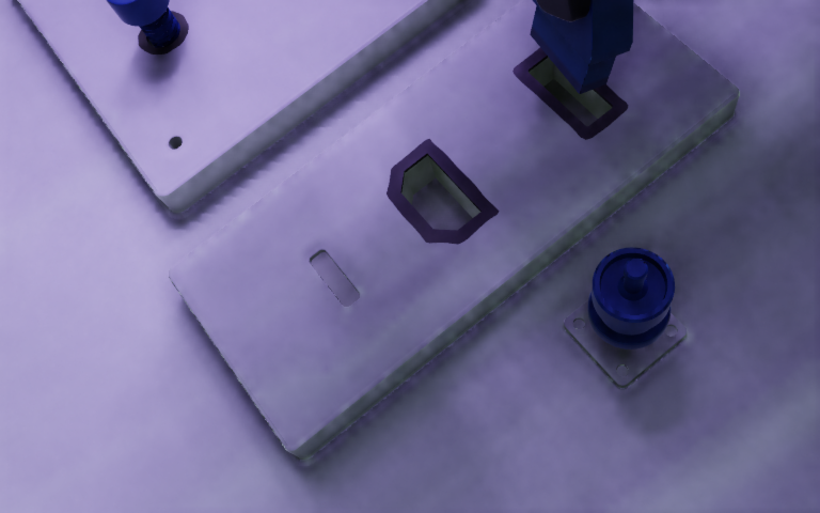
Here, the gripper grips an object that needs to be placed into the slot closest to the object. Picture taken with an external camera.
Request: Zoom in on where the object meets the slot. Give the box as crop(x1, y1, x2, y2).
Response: crop(480, 10, 650, 180)
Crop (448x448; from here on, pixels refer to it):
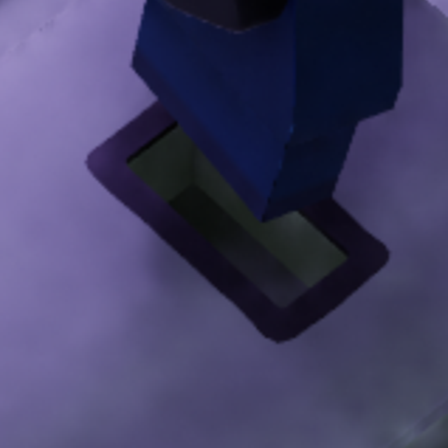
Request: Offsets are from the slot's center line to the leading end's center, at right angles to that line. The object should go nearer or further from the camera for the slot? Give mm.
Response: Nearer, 0.9 mm.
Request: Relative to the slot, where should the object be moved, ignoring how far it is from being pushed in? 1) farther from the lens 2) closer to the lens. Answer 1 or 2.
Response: 2
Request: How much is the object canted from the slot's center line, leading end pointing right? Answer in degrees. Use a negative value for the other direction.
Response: -13
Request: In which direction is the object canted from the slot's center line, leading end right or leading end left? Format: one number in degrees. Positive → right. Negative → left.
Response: -13
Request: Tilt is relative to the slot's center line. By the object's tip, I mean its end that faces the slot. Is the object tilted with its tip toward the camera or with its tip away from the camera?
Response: It's tilted 11° with its tip toward the camera.
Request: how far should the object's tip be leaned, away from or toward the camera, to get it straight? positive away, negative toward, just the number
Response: +11°
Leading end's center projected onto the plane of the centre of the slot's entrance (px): [230, 197]
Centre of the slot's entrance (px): [235, 207]
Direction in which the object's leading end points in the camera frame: [-0.05, 0.53, 0.84]
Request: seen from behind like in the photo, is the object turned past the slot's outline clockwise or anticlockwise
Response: clockwise
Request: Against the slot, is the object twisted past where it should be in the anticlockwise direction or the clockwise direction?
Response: clockwise
